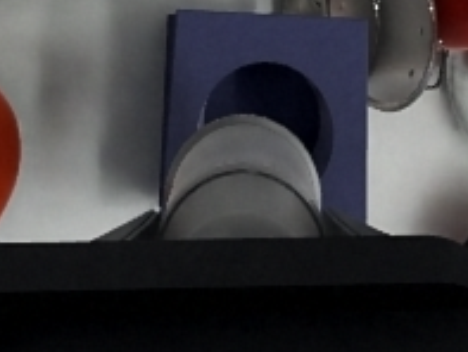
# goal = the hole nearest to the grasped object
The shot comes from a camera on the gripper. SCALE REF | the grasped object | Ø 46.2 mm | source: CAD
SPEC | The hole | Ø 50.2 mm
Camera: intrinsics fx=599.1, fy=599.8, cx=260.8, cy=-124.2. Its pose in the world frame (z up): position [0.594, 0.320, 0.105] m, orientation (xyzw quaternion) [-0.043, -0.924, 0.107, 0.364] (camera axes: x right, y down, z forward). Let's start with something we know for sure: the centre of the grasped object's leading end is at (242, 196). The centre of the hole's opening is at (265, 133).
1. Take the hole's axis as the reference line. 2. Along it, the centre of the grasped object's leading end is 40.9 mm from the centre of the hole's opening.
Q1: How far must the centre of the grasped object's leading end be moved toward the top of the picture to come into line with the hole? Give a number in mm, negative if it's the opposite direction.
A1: 11.1

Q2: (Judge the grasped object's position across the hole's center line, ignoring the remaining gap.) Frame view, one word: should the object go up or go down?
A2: up

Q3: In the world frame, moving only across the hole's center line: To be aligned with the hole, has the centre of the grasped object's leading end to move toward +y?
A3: No

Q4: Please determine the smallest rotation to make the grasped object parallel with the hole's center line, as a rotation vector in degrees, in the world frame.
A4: [1, -1, -1]

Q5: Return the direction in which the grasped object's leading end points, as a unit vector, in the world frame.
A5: [-0.64, 0.06, -0.76]

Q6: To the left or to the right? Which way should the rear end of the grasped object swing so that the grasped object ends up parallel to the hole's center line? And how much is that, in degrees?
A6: 0°
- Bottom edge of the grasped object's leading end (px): (242, 284)
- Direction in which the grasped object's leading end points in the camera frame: [-0.03, 0.24, 0.97]
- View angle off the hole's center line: 9°
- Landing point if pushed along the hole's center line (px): (242, 166)
